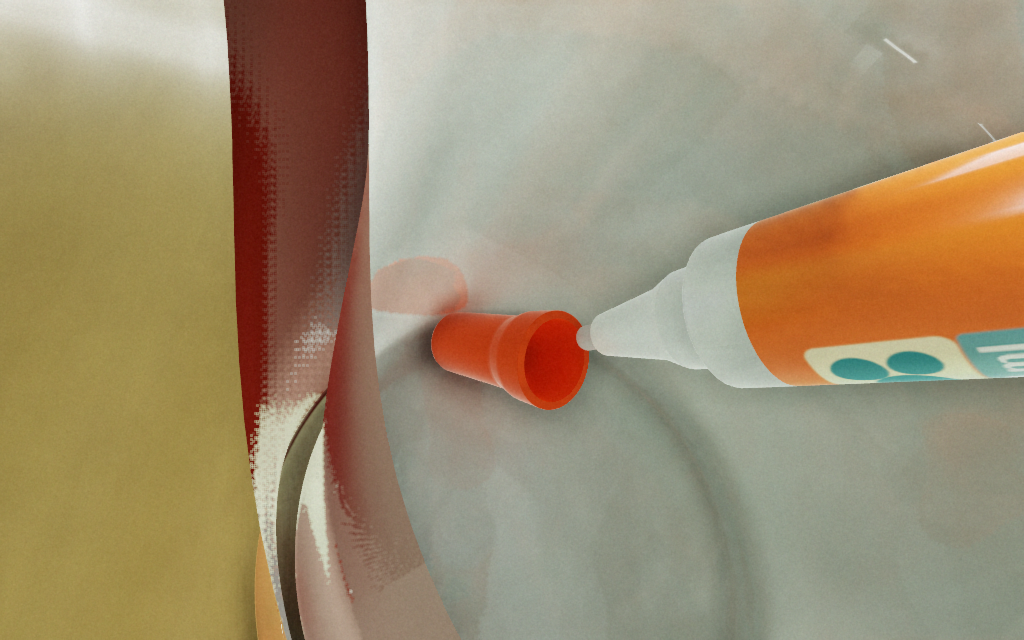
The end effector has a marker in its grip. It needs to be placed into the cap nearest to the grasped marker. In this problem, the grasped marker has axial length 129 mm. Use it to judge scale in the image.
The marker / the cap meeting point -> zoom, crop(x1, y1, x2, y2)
crop(450, 220, 780, 550)
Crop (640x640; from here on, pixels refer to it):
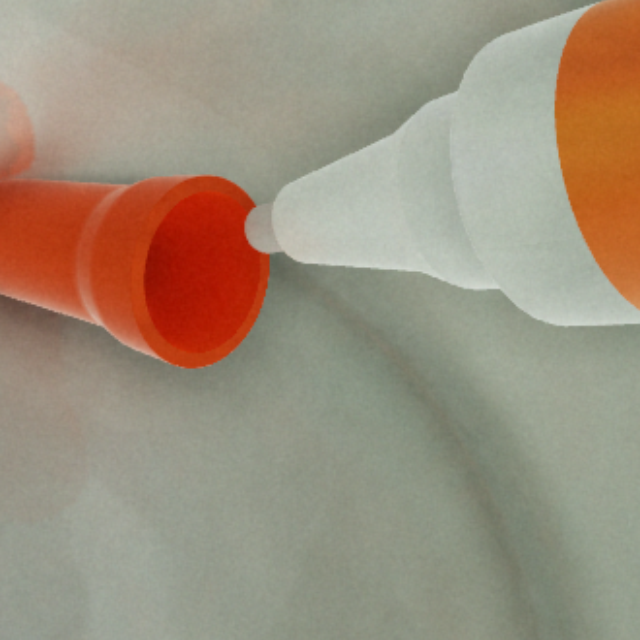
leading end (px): (257,230)
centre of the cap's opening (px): (205,272)
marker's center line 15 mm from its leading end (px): (409,202)
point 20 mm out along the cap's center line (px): (434,316)
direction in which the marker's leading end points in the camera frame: [-0.53, 0.16, 0.83]
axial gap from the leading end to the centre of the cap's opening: 0.26 cm
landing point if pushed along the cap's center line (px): (233,227)
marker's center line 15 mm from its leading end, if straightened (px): (428,253)
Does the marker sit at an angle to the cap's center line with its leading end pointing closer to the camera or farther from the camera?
farther
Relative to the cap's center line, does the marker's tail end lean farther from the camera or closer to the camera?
closer
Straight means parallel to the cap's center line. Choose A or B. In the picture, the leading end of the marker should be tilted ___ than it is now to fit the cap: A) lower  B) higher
B
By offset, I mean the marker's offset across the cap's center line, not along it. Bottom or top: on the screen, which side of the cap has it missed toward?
top
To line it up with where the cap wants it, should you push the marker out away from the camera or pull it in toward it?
Pull in
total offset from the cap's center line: 0.45 cm
